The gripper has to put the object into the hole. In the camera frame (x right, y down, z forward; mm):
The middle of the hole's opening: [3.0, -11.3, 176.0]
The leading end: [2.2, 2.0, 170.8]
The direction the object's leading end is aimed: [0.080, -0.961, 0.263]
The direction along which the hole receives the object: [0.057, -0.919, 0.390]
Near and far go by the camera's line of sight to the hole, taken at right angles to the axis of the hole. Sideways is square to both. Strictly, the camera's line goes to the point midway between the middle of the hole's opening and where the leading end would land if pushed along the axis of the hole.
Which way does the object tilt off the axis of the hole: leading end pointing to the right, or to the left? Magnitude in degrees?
Right, 1 degree
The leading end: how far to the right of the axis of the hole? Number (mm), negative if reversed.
0.0
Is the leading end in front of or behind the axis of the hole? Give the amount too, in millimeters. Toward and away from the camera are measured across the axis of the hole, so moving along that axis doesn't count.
Behind, 0.5 mm
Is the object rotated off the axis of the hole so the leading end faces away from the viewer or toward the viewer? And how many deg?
Toward, 8 degrees
